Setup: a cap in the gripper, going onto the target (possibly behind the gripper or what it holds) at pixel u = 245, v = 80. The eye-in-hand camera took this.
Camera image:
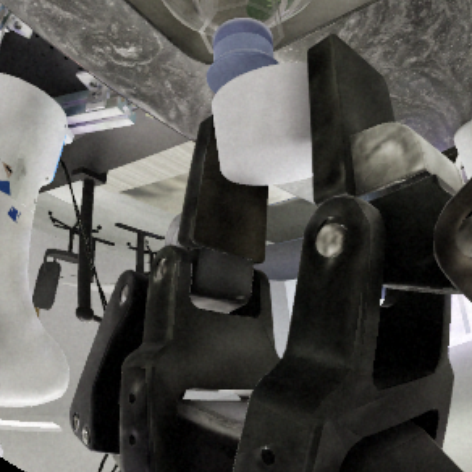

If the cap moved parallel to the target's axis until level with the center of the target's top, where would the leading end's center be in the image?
(273, 71)
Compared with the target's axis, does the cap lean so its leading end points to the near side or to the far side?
Near side
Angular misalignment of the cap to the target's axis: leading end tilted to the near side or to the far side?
Near side
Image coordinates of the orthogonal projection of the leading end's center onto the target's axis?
(247, 107)
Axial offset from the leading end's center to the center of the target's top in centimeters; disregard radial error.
0.9 cm
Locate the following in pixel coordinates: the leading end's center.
(276, 98)
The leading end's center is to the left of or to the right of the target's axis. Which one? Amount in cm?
Right, 0.8 cm
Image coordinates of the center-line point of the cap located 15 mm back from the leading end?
(289, 155)
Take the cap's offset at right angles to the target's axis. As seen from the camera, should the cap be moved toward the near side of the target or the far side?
far
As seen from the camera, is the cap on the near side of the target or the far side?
near
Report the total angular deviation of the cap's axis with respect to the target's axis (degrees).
8.6 degrees
